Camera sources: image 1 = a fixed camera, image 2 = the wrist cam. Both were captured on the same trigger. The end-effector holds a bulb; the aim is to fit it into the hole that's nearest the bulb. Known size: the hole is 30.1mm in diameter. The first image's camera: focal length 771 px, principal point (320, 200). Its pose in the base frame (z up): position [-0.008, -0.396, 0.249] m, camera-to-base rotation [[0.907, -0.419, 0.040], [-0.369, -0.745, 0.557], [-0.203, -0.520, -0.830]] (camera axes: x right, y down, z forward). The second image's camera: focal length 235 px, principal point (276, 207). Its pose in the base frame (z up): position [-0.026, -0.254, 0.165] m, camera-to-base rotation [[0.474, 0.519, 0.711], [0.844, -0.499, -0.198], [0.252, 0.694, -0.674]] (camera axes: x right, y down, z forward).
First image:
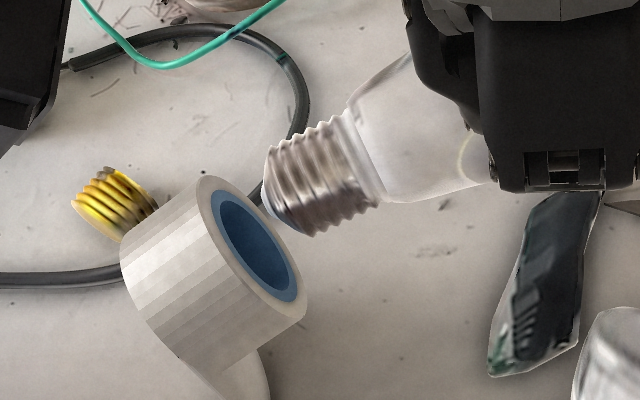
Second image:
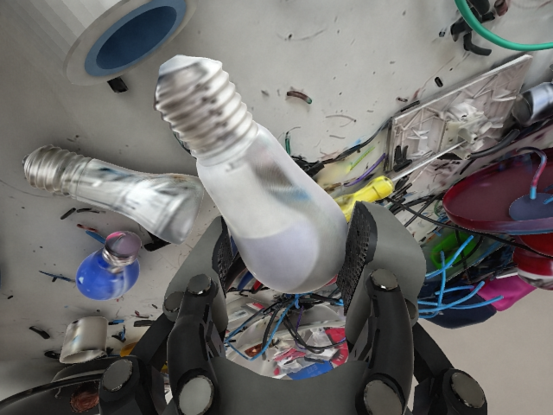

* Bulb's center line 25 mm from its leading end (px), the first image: (348, 165)
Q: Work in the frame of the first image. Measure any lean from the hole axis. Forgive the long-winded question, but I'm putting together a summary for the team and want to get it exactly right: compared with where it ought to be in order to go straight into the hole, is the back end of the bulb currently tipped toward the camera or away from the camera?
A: Away
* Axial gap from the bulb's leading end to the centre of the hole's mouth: 10 mm
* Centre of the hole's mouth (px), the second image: (138, 40)
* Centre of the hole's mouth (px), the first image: (255, 244)
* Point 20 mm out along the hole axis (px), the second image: (184, 99)
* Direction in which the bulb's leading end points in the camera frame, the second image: [-0.44, -0.64, -0.63]
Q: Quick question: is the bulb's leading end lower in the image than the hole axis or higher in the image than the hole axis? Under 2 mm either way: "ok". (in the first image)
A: Higher
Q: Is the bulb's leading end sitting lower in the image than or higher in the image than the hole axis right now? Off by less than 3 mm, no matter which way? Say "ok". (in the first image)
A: Higher
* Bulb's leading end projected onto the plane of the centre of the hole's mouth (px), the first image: (238, 224)
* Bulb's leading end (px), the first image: (266, 204)
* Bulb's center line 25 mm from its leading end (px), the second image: (217, 129)
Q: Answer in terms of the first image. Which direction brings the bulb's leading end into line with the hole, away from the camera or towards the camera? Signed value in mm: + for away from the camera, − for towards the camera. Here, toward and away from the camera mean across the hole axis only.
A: 1
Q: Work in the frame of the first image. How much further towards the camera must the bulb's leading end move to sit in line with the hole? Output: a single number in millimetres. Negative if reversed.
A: -1
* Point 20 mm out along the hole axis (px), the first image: (312, 204)
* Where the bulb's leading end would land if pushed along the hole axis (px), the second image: (144, 26)
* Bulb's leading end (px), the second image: (168, 60)
